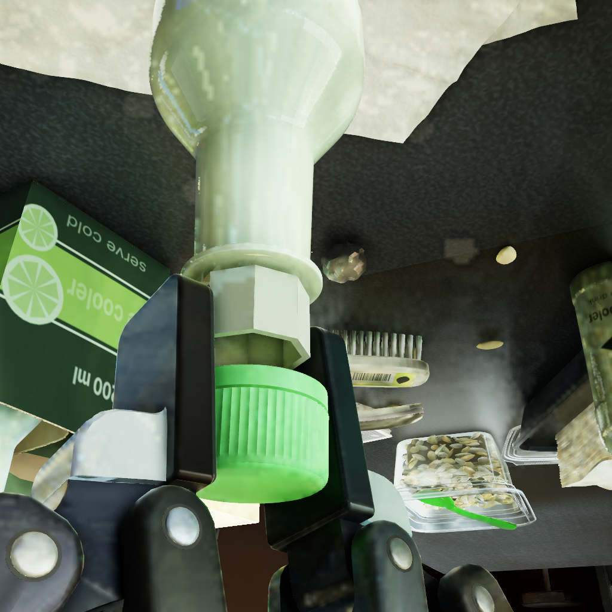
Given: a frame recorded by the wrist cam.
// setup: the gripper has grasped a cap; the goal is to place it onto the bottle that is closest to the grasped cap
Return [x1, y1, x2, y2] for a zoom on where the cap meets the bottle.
[170, 320, 400, 550]
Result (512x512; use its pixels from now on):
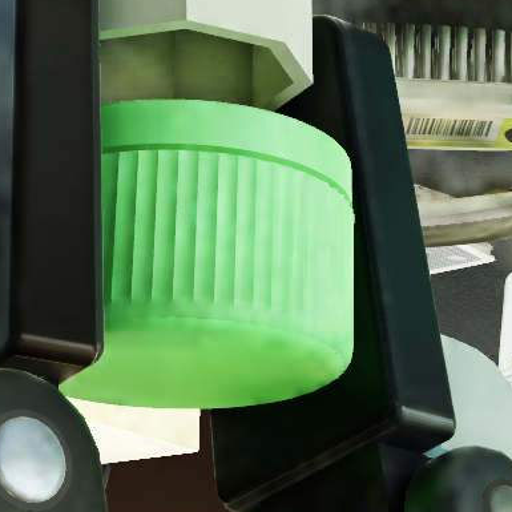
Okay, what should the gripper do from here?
It's lined up and straight, so guide it straight on.
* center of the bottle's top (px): (179, 79)
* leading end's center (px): (181, 166)
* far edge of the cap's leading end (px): (179, 223)
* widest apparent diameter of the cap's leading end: 341 px
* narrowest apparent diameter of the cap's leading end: 125 px
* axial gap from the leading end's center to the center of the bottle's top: 7.1 mm
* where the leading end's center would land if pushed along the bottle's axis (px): (184, 82)
